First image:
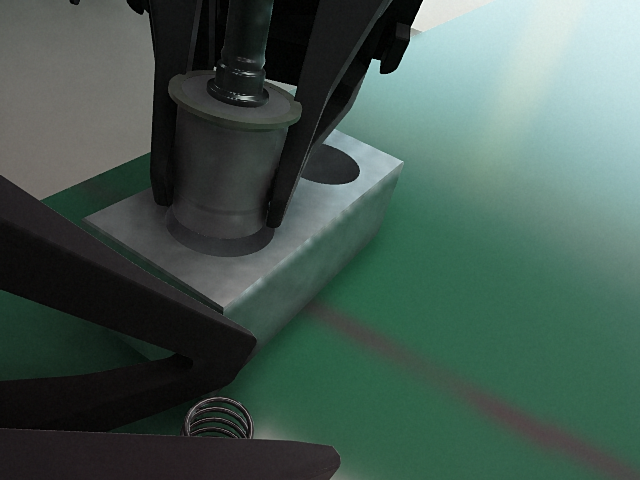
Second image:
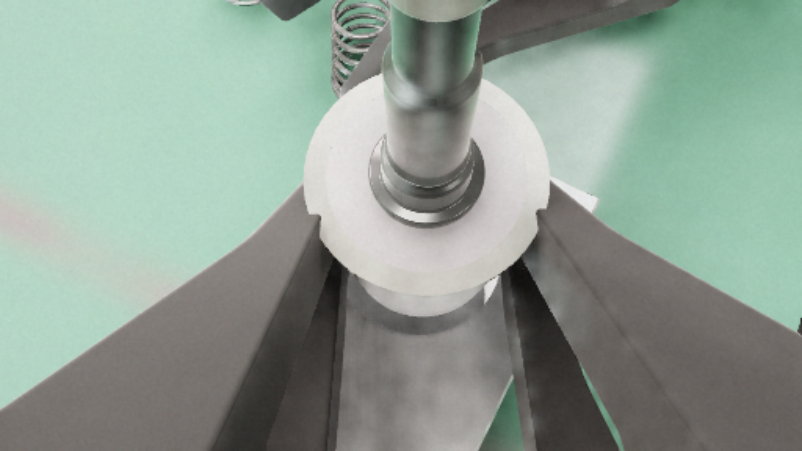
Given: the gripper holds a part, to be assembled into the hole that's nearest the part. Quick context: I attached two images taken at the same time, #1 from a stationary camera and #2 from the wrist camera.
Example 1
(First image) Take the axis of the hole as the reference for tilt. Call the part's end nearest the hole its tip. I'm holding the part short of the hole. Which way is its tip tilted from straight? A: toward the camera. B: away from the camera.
A
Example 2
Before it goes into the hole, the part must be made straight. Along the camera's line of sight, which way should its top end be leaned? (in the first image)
Toward the camera
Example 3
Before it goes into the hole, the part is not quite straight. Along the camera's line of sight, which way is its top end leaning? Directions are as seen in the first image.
Away from the camera
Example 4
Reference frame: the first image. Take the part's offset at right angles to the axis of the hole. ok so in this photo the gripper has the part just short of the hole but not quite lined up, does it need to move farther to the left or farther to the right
farther to the right
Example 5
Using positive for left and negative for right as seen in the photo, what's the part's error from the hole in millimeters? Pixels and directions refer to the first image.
+0.7 mm
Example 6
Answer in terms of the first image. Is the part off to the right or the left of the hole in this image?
The left
